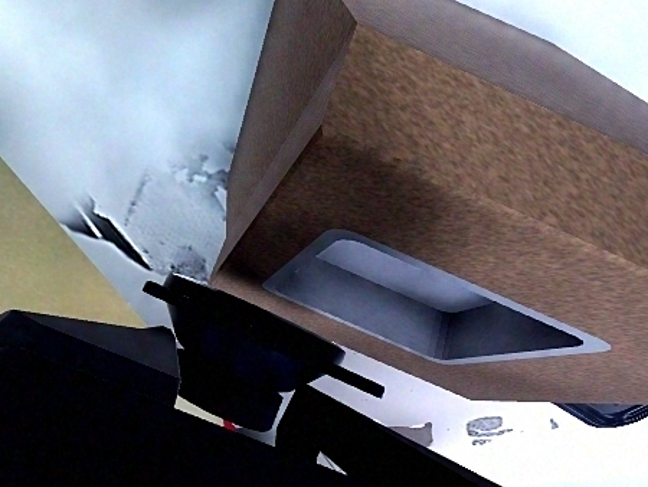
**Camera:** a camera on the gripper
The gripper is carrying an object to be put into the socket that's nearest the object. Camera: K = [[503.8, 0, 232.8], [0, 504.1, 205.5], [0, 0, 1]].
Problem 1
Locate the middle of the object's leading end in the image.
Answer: (256, 308)
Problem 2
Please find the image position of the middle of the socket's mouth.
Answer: (401, 311)
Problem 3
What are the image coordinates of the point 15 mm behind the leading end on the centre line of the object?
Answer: (232, 366)
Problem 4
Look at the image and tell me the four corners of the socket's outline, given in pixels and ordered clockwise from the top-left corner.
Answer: (271, 289), (343, 235), (594, 344), (438, 360)
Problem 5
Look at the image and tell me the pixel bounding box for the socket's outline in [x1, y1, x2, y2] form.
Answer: [271, 235, 594, 360]
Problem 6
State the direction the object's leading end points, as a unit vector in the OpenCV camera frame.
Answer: [0.40, -0.89, 0.20]
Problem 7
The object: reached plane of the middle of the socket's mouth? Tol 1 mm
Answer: no
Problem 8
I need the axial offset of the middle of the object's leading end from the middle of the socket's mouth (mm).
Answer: 11
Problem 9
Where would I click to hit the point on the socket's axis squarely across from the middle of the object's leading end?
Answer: (390, 356)
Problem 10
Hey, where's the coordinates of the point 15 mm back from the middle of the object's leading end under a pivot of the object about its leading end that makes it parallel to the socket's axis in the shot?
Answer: (235, 367)
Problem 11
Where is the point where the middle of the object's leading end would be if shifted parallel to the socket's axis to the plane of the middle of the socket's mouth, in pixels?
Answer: (271, 266)
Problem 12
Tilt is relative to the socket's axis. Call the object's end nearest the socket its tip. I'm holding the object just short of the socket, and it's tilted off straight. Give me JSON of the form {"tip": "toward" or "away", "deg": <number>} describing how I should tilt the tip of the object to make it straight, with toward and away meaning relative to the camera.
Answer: {"tip": "away", "deg": 10}
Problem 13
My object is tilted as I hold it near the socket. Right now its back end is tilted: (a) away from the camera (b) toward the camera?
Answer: a
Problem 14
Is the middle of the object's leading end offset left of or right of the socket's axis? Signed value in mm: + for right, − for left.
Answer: -33
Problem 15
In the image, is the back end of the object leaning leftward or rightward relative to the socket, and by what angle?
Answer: Leftward, 5°
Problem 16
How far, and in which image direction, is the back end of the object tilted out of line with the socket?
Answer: 5° to the left
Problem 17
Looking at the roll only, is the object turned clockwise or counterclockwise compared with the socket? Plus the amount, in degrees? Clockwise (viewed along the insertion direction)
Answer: 1 degree clockwise
